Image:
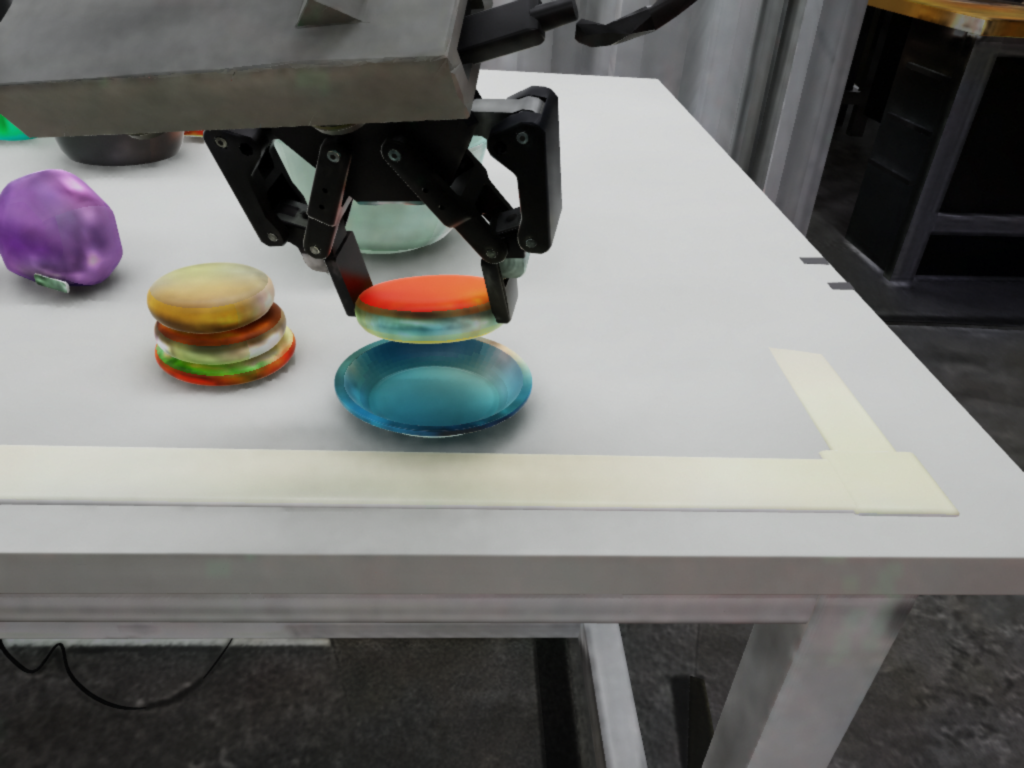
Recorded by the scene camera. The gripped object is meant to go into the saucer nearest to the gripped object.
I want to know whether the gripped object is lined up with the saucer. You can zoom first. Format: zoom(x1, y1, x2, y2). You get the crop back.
zoom(260, 180, 620, 540)
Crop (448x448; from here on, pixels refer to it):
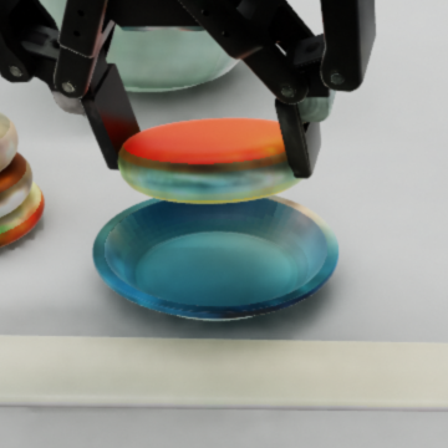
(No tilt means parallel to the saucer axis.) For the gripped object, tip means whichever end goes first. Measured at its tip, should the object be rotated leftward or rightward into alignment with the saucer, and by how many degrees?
Leftward, 4°
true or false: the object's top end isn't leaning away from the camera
false
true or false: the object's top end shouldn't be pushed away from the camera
true
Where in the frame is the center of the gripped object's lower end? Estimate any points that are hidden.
[216, 182]
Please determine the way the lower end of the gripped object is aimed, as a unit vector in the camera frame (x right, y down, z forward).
[0.03, 0.93, 0.36]
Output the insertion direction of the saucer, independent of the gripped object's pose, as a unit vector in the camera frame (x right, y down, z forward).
[-0.05, 0.84, 0.54]
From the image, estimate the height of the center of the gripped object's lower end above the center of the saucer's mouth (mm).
29.5 mm
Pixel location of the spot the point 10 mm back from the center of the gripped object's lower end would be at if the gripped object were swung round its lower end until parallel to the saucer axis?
[216, 159]
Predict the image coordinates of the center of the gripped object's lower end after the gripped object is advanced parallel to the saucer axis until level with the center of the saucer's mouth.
[216, 245]
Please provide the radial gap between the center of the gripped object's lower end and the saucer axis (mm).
0.2 mm
